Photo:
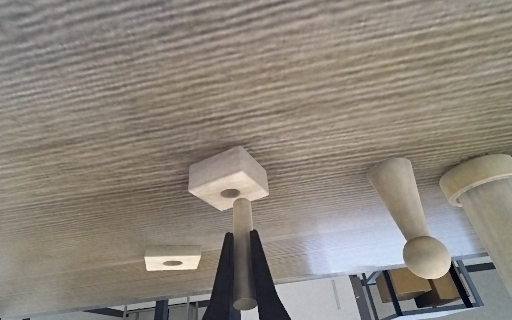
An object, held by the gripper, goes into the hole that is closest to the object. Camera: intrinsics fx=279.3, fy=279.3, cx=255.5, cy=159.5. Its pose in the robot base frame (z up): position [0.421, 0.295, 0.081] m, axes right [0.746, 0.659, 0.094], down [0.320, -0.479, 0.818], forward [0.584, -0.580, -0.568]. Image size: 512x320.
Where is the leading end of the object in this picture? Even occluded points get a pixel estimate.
(241,203)

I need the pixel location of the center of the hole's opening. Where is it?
(230,194)

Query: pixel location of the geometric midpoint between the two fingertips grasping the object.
(243,239)

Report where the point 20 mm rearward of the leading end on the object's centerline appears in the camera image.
(243,237)

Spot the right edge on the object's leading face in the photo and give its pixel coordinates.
(250,203)

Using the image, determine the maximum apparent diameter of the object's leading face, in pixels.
18 px

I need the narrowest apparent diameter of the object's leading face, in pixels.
13 px

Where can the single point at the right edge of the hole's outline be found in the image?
(240,193)

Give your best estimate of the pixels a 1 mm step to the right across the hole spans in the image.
2.0

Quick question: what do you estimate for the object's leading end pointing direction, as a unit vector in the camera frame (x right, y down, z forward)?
[-0.07, -0.60, 0.79]

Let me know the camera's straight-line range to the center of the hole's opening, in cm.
14.0 cm

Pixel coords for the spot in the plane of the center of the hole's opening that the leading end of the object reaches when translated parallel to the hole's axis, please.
(241,193)

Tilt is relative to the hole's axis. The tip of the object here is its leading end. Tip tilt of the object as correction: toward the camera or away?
As correction, the tip should be tilted 18° toward the camera.

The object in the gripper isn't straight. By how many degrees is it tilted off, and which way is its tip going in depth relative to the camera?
18°, tip away from the camera

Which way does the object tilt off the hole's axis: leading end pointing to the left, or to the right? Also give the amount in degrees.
Right, 1 degree

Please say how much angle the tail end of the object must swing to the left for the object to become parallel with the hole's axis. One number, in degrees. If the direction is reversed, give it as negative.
-1

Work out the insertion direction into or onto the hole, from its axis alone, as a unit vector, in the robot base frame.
[0.00, 0.00, -1.00]

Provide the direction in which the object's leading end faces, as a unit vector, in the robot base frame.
[0.22, -0.22, -0.95]

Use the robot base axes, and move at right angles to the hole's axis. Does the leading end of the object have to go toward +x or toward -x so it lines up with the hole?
-x

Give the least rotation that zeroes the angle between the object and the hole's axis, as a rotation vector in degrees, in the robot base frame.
[13, 13, 0]

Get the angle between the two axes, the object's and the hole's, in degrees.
18 degrees
